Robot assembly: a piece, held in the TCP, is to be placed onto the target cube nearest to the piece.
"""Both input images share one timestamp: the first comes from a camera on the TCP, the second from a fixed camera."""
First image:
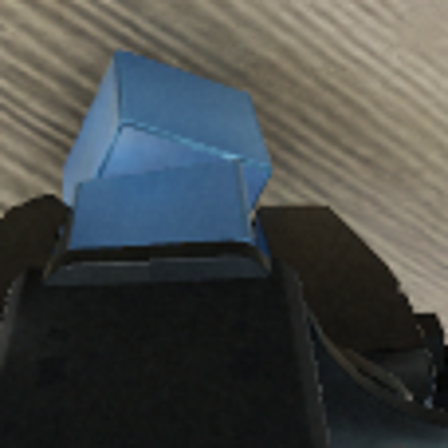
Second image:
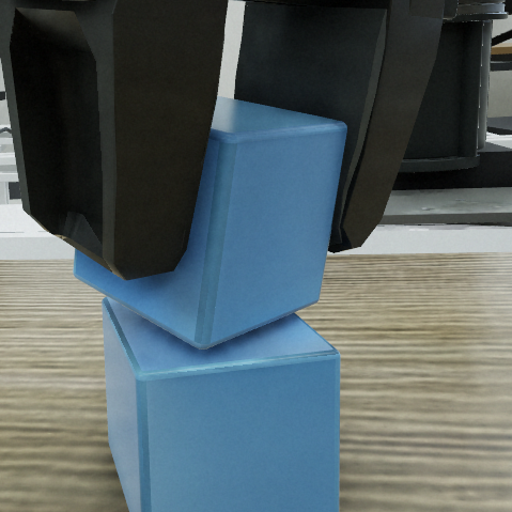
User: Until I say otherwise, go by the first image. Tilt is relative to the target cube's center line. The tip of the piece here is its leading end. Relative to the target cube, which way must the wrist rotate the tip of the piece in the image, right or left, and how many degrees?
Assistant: Left, 3 degrees
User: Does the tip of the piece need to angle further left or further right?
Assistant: Further left
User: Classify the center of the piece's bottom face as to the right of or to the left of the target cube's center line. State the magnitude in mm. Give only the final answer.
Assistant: 0.0 mm
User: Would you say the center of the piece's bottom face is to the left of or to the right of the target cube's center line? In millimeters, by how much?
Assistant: 0.0 mm
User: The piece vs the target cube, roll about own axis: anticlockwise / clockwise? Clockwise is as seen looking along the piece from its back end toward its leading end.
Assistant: Anticlockwise
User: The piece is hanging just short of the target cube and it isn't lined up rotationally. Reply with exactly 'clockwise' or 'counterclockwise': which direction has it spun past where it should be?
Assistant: counterclockwise
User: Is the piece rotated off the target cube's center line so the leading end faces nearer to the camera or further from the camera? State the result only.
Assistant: Further
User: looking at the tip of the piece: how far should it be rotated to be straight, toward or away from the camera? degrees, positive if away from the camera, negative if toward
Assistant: -8°
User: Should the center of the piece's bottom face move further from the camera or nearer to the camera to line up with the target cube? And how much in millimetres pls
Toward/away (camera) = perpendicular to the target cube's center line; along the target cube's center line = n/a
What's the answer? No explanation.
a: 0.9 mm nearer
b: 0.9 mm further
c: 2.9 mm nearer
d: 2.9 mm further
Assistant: c
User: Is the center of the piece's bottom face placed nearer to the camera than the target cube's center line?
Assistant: No
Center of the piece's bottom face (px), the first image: (169, 240)
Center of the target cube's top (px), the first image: (166, 213)
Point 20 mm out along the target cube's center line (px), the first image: (174, 283)
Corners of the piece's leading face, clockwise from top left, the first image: (73, 180), (240, 154), (260, 295), (103, 317)
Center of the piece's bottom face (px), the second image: (193, 290)
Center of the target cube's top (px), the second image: (207, 320)
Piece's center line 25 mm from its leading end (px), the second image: (213, 140)
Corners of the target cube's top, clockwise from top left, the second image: (99, 295), (260, 279), (346, 351), (135, 376)
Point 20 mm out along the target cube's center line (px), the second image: (204, 197)
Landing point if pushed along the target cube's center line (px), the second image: (194, 315)
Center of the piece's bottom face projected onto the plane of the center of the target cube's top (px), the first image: (167, 226)
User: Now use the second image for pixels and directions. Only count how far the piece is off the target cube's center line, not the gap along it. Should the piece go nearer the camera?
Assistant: Yes
